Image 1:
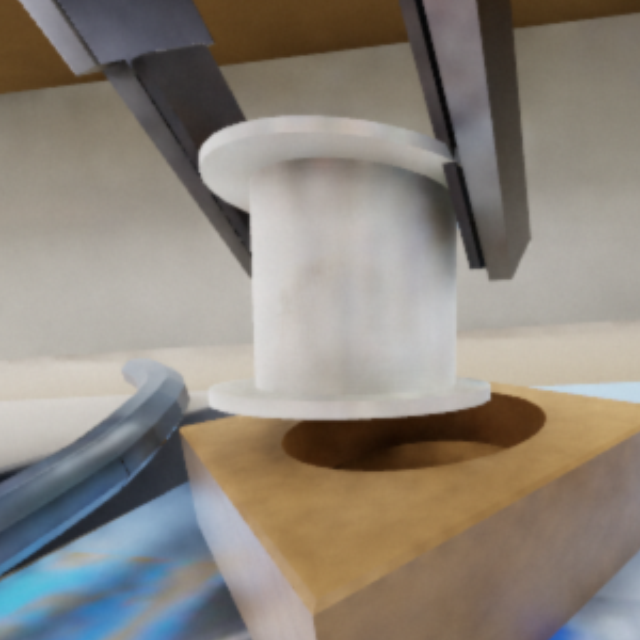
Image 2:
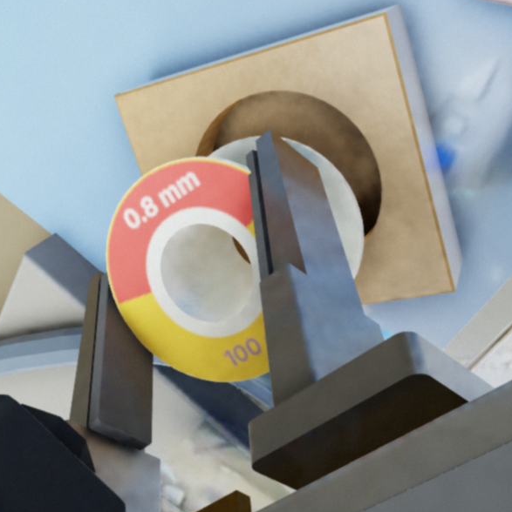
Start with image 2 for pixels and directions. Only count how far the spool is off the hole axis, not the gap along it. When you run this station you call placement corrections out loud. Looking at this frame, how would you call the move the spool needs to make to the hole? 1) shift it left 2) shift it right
2
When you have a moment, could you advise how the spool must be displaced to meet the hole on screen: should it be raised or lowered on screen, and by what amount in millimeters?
Raised, 10.3 mm
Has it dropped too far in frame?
Yes
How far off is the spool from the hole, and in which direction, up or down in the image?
10.3 mm down
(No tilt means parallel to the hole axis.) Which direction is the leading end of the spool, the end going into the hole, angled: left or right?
right
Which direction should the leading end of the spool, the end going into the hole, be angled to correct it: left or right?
left
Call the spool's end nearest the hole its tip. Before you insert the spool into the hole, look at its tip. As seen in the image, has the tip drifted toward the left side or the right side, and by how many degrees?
The right side, 3.5 degrees
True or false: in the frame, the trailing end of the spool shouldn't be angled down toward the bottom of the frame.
False
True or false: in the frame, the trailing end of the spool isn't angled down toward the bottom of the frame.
True
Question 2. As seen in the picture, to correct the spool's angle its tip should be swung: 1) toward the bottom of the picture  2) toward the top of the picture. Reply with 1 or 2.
2
